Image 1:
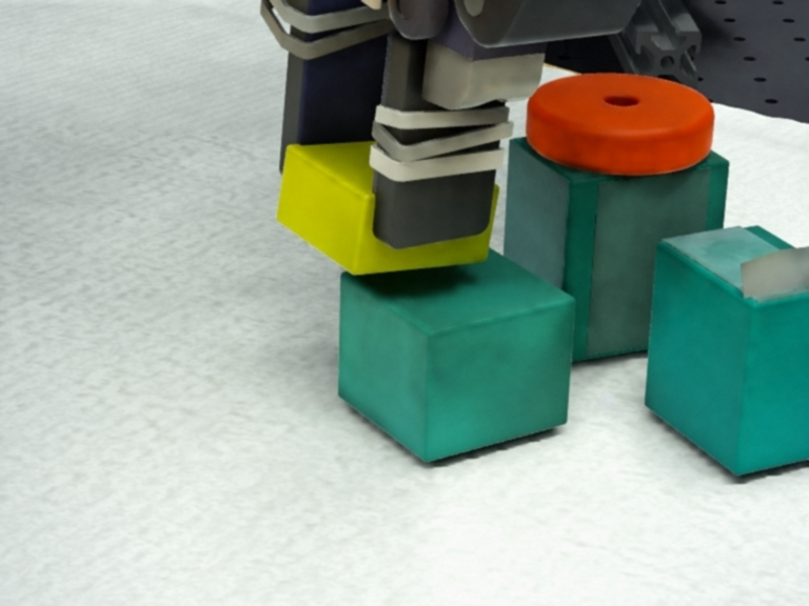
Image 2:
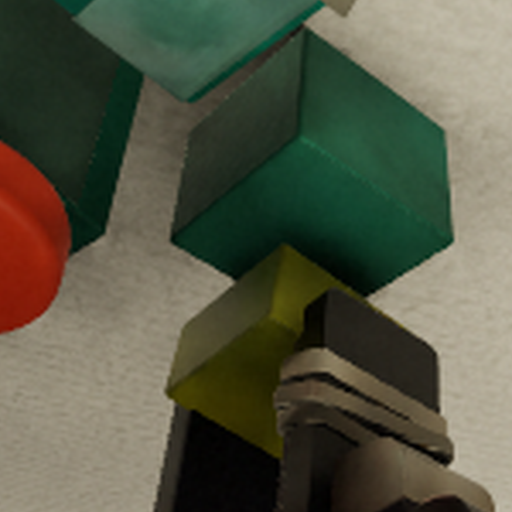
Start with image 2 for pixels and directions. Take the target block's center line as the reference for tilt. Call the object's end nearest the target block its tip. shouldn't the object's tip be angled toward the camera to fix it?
yes
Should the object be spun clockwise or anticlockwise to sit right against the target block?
clockwise
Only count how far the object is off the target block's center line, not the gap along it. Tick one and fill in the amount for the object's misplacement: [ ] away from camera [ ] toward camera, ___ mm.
Away from camera, 14.8 mm
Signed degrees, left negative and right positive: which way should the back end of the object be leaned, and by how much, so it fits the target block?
+4°
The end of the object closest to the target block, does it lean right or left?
It leans right.
